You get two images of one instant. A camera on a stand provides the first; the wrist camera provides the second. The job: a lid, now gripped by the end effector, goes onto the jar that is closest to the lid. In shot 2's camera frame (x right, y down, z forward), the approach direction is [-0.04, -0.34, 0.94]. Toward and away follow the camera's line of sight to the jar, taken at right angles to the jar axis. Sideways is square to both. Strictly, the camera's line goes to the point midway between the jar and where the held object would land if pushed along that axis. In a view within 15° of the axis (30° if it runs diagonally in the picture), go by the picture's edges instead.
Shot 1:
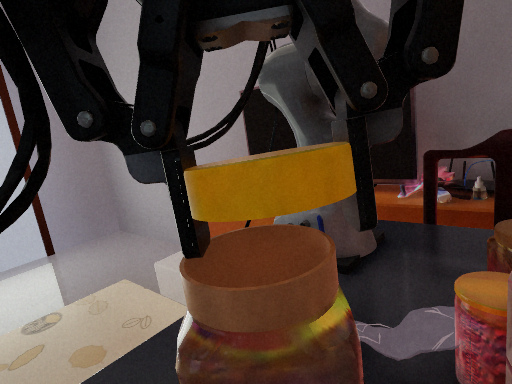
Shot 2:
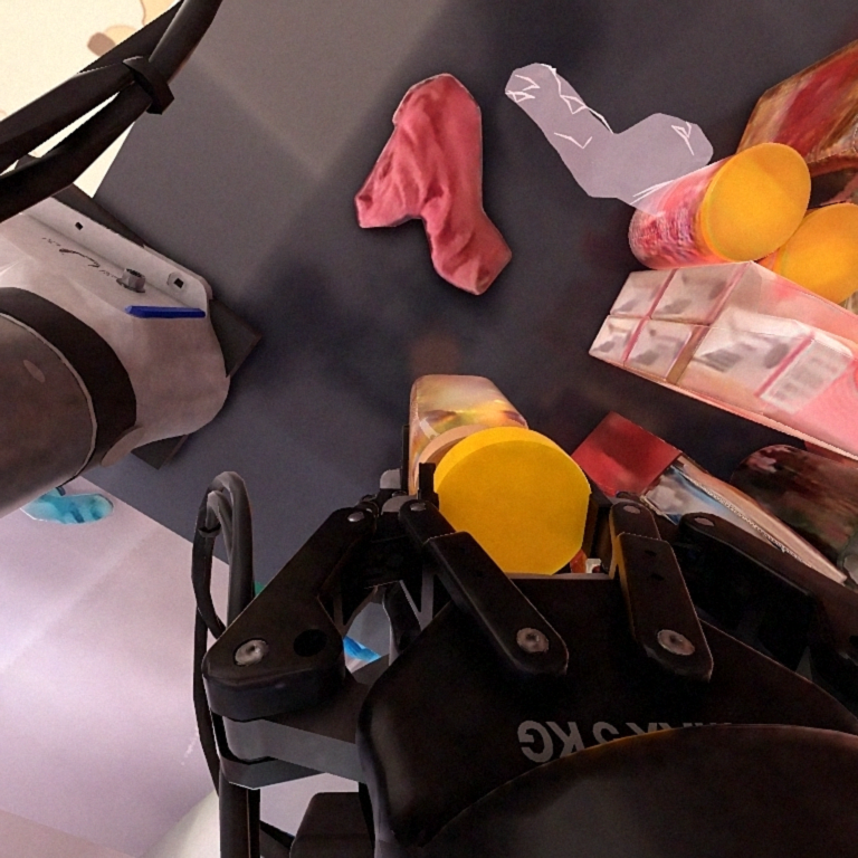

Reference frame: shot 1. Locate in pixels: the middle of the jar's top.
(256, 249)
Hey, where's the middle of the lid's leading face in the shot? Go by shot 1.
(272, 198)
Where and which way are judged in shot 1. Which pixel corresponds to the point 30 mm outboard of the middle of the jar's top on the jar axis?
(243, 165)
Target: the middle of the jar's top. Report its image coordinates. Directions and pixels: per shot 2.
(475, 492)
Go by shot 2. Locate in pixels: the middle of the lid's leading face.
(503, 498)
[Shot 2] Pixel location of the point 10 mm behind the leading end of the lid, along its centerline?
(508, 510)
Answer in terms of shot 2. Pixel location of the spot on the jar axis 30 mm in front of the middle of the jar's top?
(488, 532)
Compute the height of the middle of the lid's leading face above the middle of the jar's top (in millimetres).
16.0 mm
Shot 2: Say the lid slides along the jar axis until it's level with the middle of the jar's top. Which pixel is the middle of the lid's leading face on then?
(495, 479)
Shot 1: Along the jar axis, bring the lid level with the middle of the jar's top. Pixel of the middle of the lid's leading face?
(277, 240)
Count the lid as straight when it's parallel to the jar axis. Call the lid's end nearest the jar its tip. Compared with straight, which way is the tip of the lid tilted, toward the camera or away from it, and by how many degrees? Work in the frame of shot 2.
Away from the camera, 4°
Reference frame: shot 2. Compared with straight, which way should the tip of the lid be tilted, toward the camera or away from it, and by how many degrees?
Toward the camera, 4°
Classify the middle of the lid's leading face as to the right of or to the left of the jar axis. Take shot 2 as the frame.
Right
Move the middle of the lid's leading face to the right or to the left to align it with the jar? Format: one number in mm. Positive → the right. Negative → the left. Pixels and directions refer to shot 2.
-9.7
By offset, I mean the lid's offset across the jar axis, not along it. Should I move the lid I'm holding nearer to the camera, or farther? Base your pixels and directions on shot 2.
I should move it farther.
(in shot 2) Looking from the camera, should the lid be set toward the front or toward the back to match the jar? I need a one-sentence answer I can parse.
It should be set toward the back.
